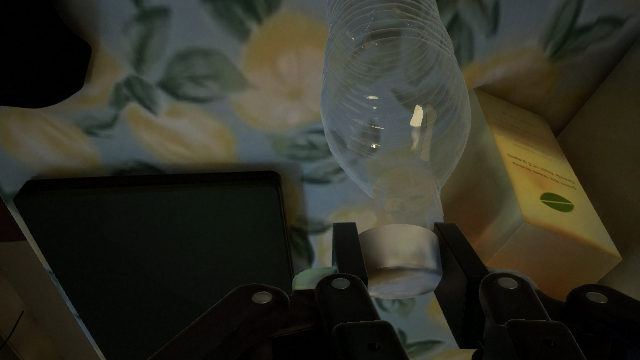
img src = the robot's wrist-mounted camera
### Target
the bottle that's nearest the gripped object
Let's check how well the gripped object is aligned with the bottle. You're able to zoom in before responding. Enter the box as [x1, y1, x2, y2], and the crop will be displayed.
[300, 150, 510, 360]
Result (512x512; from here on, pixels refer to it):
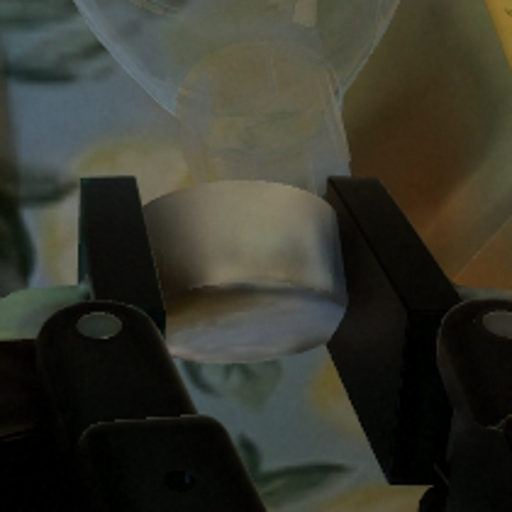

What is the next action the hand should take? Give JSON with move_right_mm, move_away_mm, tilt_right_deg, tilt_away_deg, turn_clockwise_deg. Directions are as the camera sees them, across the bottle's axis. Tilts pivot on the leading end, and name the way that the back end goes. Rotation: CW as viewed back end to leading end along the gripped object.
{"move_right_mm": 5.9, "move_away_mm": 1.6, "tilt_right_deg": 1, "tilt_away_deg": -19, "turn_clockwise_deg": 0}

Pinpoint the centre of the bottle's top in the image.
(266, 157)

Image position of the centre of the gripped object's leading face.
(229, 226)

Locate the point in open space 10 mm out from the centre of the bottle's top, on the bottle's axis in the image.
(273, 209)

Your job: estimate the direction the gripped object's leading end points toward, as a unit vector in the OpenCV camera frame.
[-0.01, -0.85, 0.53]

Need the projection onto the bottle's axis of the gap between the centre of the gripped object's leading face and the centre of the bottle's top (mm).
13.8 mm

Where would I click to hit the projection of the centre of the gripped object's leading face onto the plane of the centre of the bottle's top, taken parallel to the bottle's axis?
(222, 154)

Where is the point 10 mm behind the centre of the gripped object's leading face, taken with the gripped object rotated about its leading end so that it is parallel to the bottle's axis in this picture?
(235, 284)

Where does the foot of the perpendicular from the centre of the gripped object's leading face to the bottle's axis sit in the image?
(276, 230)
